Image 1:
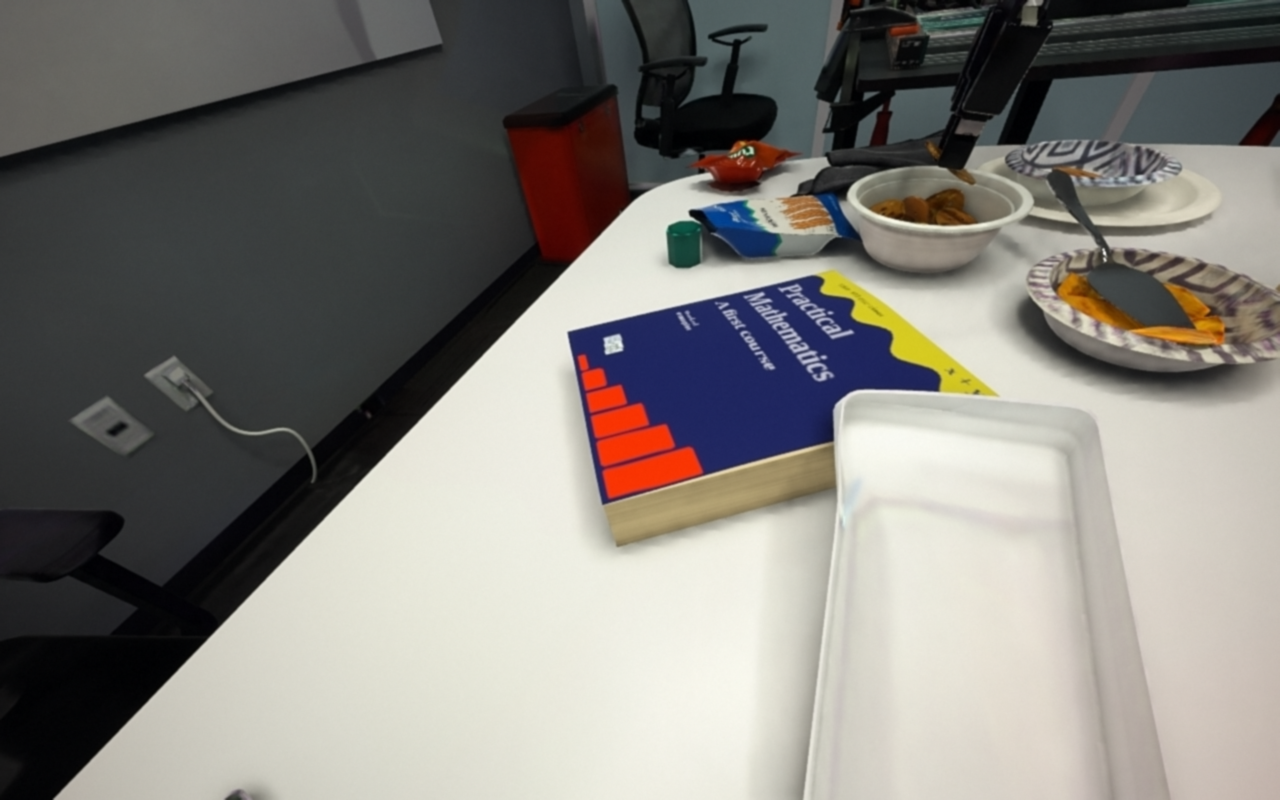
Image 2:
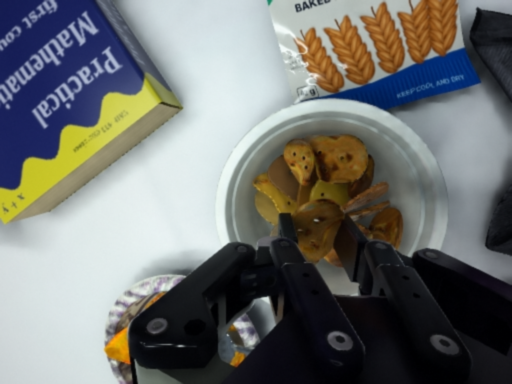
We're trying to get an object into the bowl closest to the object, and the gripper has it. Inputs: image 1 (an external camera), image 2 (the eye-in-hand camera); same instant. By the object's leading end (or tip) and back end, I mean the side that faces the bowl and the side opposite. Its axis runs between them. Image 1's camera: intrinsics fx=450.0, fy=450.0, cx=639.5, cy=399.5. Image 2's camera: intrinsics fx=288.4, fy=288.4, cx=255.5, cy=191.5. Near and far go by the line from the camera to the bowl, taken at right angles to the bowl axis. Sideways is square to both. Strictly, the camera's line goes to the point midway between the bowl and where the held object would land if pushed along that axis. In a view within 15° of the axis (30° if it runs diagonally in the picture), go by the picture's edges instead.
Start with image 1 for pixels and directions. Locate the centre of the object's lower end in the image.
[948, 165]

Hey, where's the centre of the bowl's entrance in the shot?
[934, 193]

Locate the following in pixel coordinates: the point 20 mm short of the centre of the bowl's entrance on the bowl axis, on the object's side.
[941, 171]

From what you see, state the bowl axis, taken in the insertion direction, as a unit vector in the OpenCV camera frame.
[0.12, 0.71, 0.69]

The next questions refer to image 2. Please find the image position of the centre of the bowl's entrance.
[324, 216]

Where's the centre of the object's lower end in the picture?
[311, 230]

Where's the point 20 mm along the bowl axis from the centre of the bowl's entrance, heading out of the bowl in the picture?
[327, 224]

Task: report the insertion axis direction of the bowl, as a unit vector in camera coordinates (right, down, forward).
[0.15, -0.16, 0.98]

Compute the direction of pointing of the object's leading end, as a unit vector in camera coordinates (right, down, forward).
[0.13, -0.68, 0.72]

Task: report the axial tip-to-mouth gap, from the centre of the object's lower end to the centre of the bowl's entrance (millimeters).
28.6 mm

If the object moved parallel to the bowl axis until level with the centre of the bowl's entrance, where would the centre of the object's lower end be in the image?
[309, 218]

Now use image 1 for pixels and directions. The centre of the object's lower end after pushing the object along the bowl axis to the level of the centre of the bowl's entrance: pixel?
[937, 197]

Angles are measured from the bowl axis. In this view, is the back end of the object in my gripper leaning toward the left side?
No

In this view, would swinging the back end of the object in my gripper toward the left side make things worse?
No

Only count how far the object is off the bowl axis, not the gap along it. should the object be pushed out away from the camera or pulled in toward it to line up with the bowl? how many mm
pushed out away from the camera, 9.6 mm

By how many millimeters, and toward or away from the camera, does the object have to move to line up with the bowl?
9.6 mm away from the camera.

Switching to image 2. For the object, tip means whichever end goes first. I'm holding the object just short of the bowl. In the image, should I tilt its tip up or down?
Down

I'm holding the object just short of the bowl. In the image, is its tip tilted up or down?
Up
